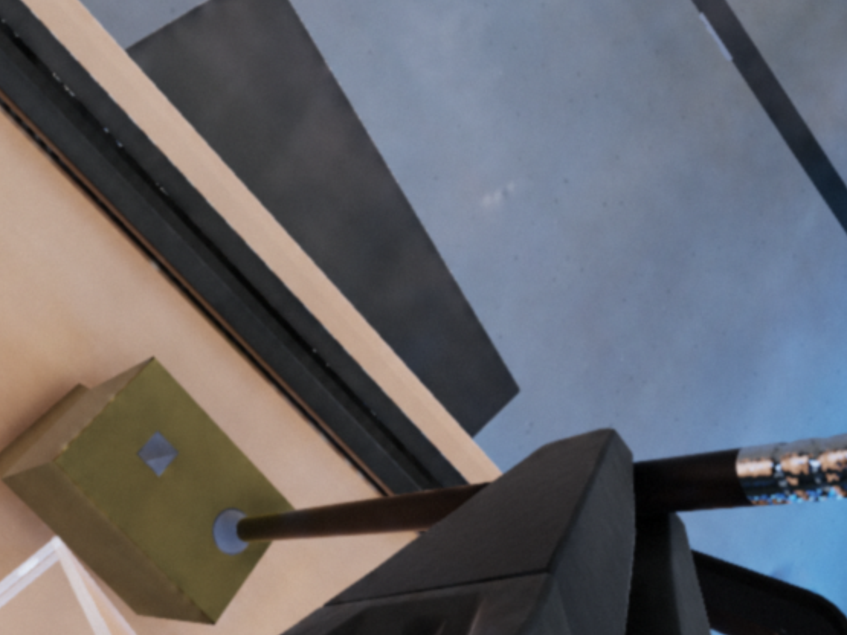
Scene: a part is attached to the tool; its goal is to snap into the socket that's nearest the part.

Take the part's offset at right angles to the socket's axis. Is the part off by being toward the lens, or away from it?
Toward the lens, 1.7 mm.

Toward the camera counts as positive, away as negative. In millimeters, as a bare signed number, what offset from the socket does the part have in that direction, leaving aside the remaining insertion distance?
1.7

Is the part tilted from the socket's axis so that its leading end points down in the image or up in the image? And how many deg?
Down, 1°

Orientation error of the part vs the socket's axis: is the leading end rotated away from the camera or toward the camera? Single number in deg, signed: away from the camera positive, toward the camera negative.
-1
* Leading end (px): (243, 530)
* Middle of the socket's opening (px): (232, 531)
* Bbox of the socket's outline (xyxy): [214, 509, 250, 552]
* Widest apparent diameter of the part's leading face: 25 px
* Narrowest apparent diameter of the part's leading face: 21 px
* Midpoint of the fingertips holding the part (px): (602, 483)
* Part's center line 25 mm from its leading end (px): (312, 522)
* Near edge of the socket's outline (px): (213, 532)
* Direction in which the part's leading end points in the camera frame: [-0.53, 0.30, 0.79]
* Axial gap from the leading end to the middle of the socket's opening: 7.8 mm
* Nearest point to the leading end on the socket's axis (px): (250, 530)
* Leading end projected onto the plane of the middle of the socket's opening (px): (225, 531)
